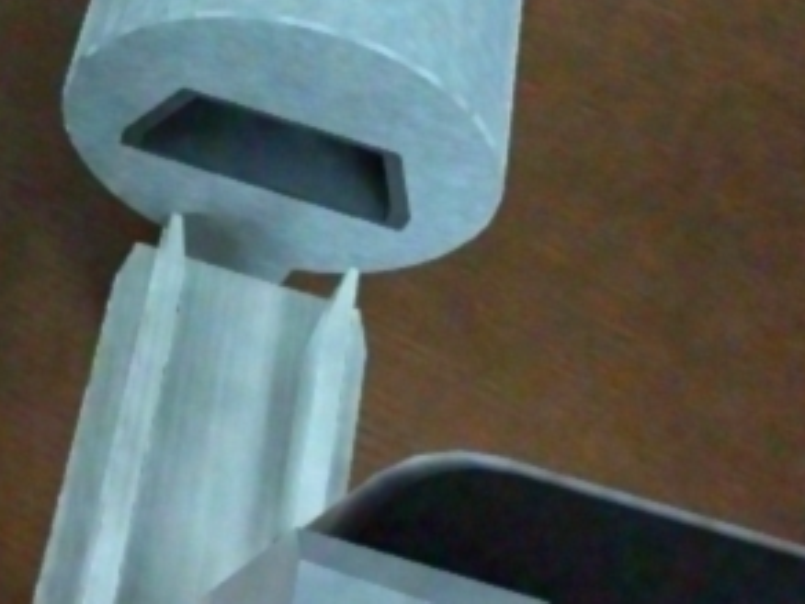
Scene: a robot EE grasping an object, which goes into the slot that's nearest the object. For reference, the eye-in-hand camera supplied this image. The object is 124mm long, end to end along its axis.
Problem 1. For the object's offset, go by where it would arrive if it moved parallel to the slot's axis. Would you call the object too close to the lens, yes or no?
Yes
